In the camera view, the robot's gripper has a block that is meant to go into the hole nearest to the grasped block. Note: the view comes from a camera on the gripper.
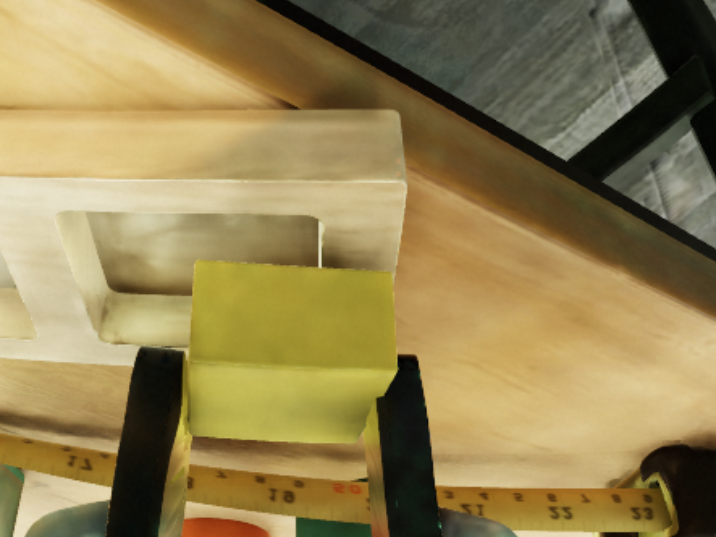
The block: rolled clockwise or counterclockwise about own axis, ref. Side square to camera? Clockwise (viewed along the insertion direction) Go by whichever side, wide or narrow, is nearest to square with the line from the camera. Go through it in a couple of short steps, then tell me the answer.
Across its leading end, its midline runs from x=193, y=308 to x=372, y=318
Square to the camera, that would run from x=193, y=312 to x=373, y=314
So it's rolled about 5° clockwise
Final answer: Clockwise

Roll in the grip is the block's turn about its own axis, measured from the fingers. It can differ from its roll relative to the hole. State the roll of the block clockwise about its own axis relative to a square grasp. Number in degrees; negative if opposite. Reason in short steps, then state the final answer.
Across its leading end, its midline runs from x=193, y=308 to x=372, y=318
Square in the fingers, that would run from x=193, y=312 to x=373, y=314
So it's rolled about 6° clockwise
Final answer: 6

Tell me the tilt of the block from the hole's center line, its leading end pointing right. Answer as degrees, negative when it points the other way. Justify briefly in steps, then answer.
Leading end at x=283, y=314
10 mm back along its center line: x=283, y=373
If it were straight, that would be at x=282, y=370
The difference has a component of 0.5 px right
At about 6.7 px/mm, that's 0.5 / 6.7 = 0.1 mm
Its rear end leans asin(0.1 / 10) = 1° that way, so its leading end points left
Final answer: -1

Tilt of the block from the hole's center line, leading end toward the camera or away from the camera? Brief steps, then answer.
Leading end at x=283, y=314
10 mm back along its center line: x=283, y=373
If it were straight, that would be at x=282, y=370
The difference has a component of 3.4 px away from the camera
At about 3.18 px/mm, that's 3.4 / 3.18 = 1.1 mm
Its rear end leans asin(1.1 / 10) = 6° that way, so its leading end points toward the camera
Final answer: Toward

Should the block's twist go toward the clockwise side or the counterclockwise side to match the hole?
counterclockwise
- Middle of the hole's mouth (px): x=197, y=287
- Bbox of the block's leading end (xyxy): [192, 257, 393, 358]
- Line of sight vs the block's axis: 63 degrees
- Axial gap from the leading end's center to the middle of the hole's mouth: 4.6 mm
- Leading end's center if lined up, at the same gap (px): x=195, y=311
